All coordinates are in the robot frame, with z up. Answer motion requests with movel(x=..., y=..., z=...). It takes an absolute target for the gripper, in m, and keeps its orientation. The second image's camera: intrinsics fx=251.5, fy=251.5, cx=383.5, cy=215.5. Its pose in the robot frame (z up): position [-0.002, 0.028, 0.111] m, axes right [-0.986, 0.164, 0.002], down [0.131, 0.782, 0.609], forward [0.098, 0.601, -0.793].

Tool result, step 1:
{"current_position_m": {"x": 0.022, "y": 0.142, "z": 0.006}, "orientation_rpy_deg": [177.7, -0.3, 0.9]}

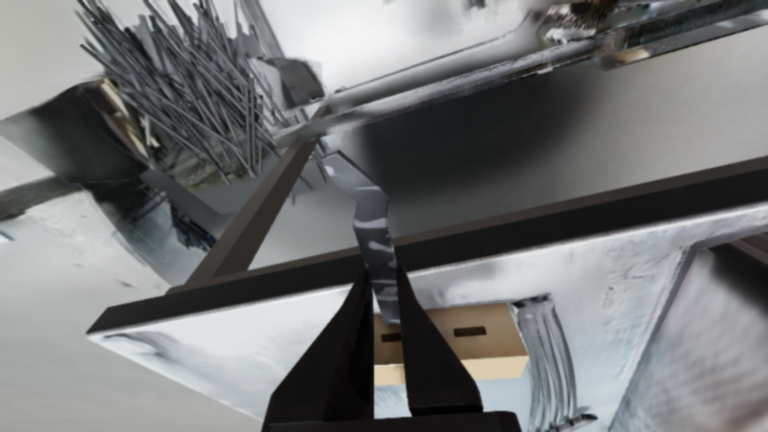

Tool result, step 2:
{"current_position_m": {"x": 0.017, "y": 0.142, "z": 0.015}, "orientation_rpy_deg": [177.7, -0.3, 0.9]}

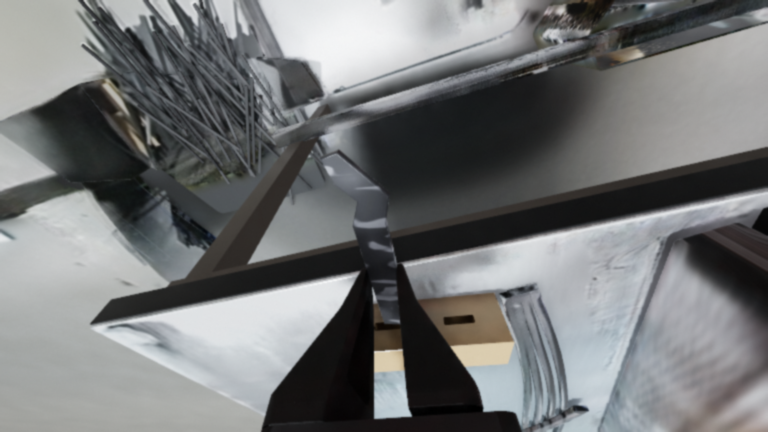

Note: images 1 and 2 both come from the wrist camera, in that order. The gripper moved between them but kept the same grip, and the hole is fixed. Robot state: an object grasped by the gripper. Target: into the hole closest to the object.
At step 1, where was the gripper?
{"x": 0.022, "y": 0.142, "z": 0.006}

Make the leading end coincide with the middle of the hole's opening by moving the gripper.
movel(x=0.023, y=0.143, z=0.016)
